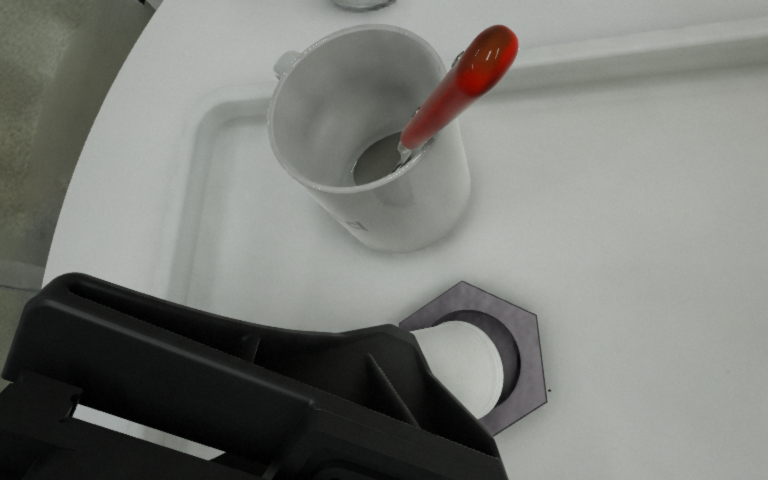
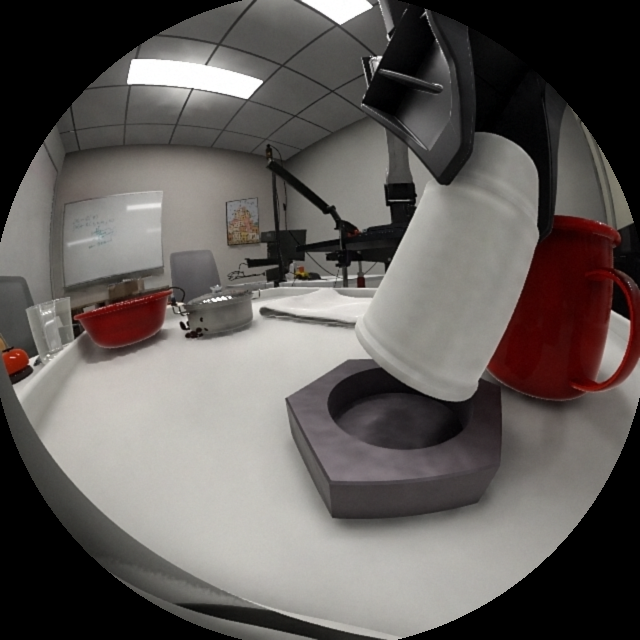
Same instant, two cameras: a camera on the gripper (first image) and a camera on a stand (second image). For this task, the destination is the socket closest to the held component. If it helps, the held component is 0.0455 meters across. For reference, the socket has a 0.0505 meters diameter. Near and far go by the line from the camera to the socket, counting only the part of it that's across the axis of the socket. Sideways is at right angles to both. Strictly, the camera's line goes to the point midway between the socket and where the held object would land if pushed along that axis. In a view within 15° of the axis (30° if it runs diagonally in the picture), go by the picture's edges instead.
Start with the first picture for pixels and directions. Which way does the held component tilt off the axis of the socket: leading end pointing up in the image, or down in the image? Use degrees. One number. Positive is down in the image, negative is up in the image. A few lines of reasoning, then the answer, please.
Leading end at [459, 369]
20 mm back along its center line: [435, 374]
If it were straight, that would be at [453, 370]
The difference has a component of 5.0 px down in the image
At about 2.4 px/mm, that's 5.0 / 2.4 = 2.1 mm
Its back end leans asin(2.1 / 20) = 6° that way, so its leading end points up in the image
Final answer: -6
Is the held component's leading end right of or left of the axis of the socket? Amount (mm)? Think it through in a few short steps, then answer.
Leading end at [459, 369], socket at [468, 360]
Gap along the axis ≈ 14.9 mm
Pushed straight in, it lands at [462, 369]
Its miss has a component of 6.1 px left
Scale that way ≈ 2.01 px/mm
Offset = 6.1 / 2.01 = 3.0 mm
Final answer: left, 3.0 mm
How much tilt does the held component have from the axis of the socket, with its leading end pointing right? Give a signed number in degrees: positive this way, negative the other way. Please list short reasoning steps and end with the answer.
Leading end at [459, 369]
20 mm back along its center line: [435, 374]
If it were straight, that would be at [453, 370]
The difference has a component of 19.2 px left
At about 2.29 px/mm, that's 19.2 / 2.29 = 8.4 mm
Its back end leans asin(8.4 / 20) = 25° that way, so its leading end points right
Final answer: 25
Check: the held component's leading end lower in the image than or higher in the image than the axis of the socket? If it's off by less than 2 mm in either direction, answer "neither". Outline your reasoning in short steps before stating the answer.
Leading end at [459, 369], socket at [468, 360]
Gap along the axis ≈ 14.9 mm
Pushed straight in, it lands at [462, 369]
Its miss has a component of 9.5 px down in the image
Scale that way ≈ 2.07 px/mm
Offset = 9.5 / 2.07 = 4.6 mm
Final answer: lower
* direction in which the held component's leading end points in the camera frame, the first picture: [0.65, 0.10, 0.75]
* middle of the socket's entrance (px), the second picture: [401, 397]
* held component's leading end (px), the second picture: [417, 353]
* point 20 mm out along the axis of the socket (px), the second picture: [405, 341]
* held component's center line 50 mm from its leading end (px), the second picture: [482, 210]
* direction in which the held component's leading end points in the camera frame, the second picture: [-0.32, 0.86, 0.40]
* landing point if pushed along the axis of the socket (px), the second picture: [414, 392]
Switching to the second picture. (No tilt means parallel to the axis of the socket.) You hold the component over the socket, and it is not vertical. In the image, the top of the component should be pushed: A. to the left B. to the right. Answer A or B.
A
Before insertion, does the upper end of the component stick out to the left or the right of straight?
right
